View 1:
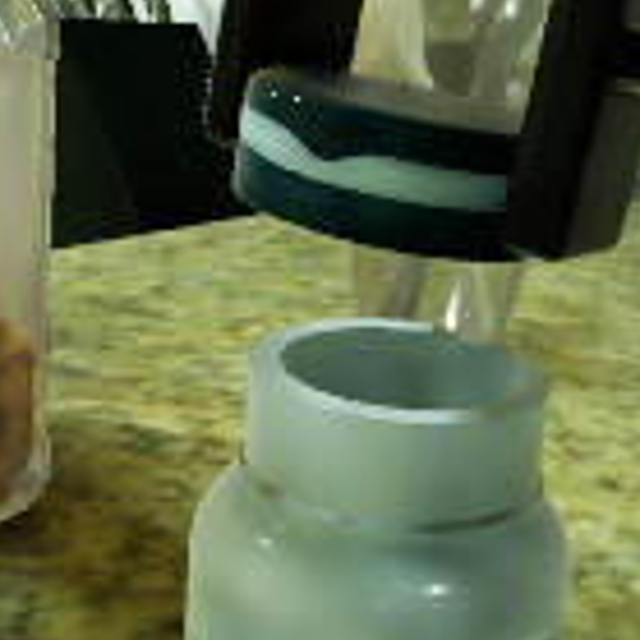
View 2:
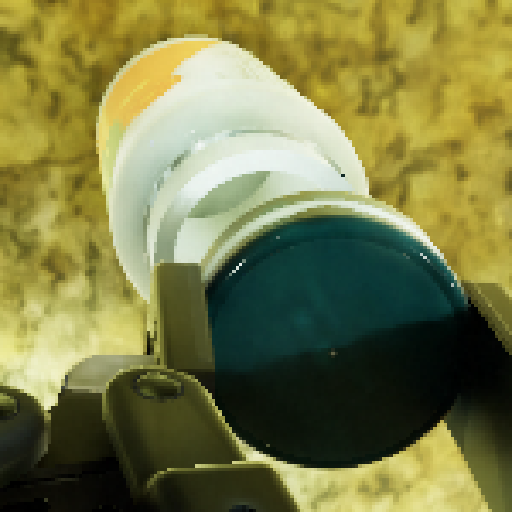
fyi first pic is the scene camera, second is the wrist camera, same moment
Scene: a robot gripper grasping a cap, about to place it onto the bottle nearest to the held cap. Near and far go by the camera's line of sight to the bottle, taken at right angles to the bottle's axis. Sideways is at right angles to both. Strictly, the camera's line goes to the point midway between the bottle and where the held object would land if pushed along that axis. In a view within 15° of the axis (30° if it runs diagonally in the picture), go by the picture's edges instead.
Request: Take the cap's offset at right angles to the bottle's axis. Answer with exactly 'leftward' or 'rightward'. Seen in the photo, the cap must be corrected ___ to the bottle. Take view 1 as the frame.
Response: rightward
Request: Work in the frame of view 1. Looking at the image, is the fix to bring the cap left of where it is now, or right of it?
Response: The fix is to bring it right.
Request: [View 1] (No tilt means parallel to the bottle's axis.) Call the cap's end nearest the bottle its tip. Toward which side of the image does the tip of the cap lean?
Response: Left
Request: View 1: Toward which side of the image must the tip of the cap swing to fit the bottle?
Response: Right
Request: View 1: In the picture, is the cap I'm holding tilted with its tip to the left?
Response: Yes
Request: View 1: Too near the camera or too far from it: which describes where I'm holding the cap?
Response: Too far from it.
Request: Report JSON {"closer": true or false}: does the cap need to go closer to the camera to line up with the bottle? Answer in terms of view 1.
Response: {"closer": true}
